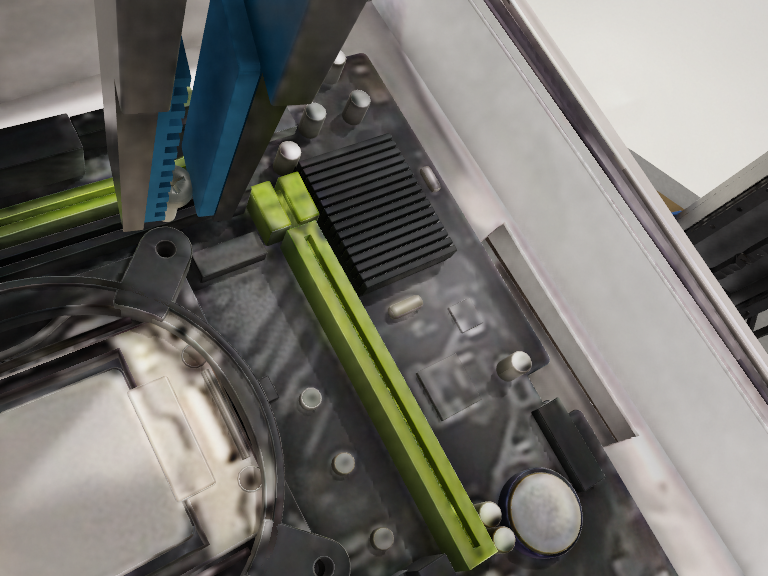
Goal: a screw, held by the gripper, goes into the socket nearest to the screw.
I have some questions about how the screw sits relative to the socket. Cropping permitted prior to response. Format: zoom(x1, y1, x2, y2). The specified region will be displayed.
zoom(80, 140, 210, 270)
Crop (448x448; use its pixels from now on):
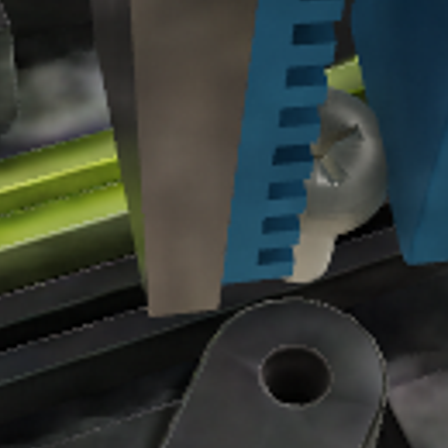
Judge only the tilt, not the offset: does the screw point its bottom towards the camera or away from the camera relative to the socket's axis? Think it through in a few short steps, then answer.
If it were straight, the screw would be seen about 28° from end-on
It's seen about 24° from end-on
Its rear end leans 28 - 24 = 4° towards the camera, so its bottom points away from the camera
So: away
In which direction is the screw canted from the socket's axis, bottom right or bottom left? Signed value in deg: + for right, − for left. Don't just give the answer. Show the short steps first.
Bottom at x=296, y=255
10 mm back along its center line: x=310, y=185
If it were straight, that would be at x=305, y=174
The difference has a component of 6.1 px right
At about 18.46 px/mm, that's 6.1 / 18.46 = 0.3 mm
Its rear end leans asin(0.3 / 10) = 2° that way, so its bottom points left
So: -2
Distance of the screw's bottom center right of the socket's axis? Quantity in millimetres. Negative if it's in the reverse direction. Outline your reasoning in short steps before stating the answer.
Bottom at x=296, y=255, socket at x=296, y=376
Gap along the axis ≈ 18.8 mm
Pushed straight in, it lands at x=282, y=385
Its miss has a component of 12.3 px left
Scale that way ≈ 15.66 px/mm
Offset = 12.3 / 15.66 = 0.8 mm
So: -0.8
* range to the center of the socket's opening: 17.7 cm
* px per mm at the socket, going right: 15.6
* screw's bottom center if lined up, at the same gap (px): x=311, y=245
